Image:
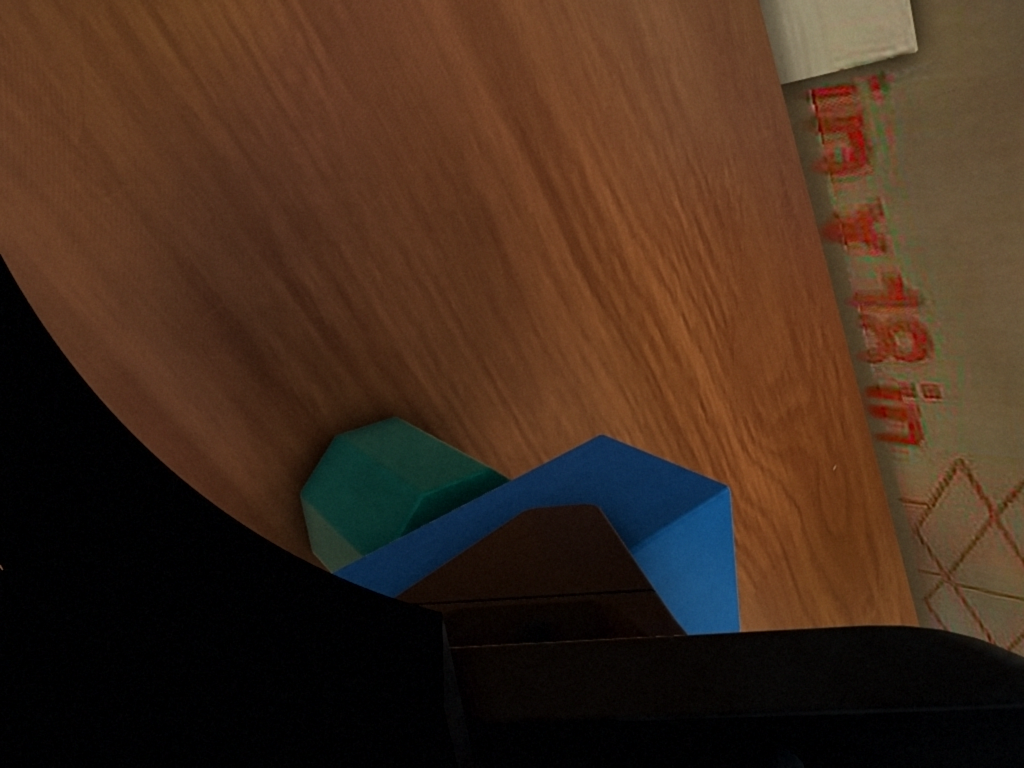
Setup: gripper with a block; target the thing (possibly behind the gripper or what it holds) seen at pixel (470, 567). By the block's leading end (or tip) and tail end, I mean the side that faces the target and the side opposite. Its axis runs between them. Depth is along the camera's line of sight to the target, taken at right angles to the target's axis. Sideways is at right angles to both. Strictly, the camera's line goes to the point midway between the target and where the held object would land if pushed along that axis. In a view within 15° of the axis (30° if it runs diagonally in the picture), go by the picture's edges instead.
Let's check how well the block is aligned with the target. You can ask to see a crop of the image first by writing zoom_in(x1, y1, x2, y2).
zoom_in(210, 198, 780, 768)
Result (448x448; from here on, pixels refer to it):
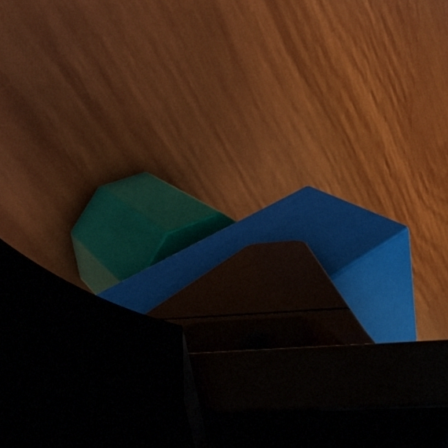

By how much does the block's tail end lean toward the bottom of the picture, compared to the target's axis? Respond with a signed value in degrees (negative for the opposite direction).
0

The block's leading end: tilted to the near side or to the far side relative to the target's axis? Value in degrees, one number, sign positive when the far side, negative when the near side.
-1

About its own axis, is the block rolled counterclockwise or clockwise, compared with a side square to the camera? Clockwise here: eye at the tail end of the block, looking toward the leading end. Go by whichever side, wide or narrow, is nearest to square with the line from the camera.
Clockwise

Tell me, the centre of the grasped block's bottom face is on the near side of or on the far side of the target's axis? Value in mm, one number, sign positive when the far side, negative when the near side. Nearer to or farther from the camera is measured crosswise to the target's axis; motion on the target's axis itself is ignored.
-7.3

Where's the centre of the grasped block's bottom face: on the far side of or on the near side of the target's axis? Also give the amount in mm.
Near side, 7.3 mm

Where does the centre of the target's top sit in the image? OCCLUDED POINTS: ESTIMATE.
(204, 290)

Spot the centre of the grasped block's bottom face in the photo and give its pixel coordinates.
(212, 295)

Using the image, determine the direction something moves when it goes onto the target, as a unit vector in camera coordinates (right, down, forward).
[-0.56, -0.20, 0.80]

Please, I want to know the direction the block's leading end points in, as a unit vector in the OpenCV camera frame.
[-0.57, -0.22, 0.79]

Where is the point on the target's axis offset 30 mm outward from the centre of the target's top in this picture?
(284, 351)

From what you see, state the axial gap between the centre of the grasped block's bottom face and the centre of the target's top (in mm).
11.5 mm

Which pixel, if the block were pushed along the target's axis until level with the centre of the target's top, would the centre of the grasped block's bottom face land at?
(186, 274)
